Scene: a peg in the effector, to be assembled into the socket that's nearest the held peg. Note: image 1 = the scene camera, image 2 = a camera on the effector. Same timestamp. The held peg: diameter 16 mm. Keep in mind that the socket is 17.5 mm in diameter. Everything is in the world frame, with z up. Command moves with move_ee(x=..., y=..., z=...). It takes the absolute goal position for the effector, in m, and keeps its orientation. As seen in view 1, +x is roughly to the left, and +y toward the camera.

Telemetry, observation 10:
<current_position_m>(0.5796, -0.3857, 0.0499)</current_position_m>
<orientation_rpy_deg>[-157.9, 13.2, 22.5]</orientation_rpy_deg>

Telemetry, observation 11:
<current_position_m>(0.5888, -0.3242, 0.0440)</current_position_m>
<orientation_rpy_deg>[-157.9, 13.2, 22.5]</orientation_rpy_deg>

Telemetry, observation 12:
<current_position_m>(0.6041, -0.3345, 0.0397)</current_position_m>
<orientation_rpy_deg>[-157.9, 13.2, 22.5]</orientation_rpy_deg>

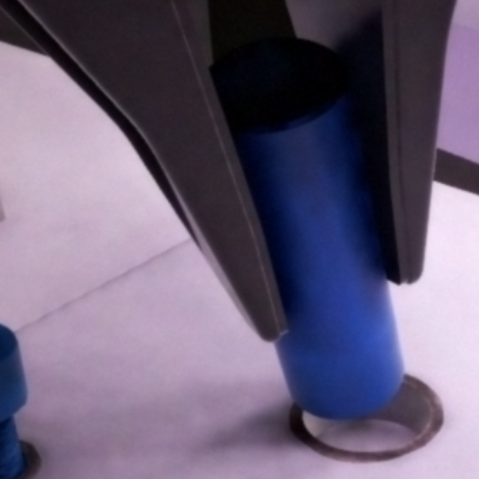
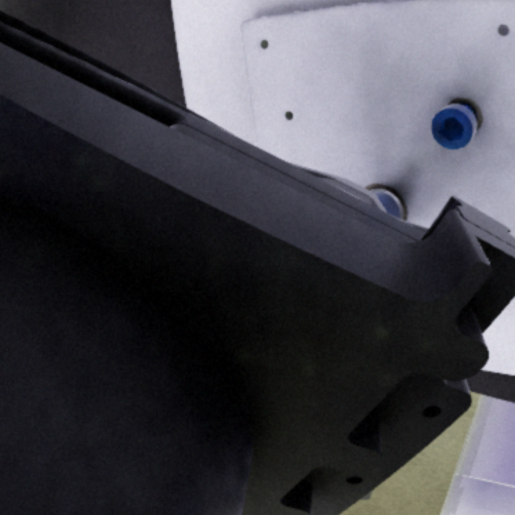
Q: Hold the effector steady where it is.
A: move_ee(x=0.6041, y=-0.3345, z=0.0397)
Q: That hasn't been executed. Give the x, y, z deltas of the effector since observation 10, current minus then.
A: (0.0245, 0.0512, -0.0102)
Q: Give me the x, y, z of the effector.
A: (0.6041, -0.3345, 0.0397)
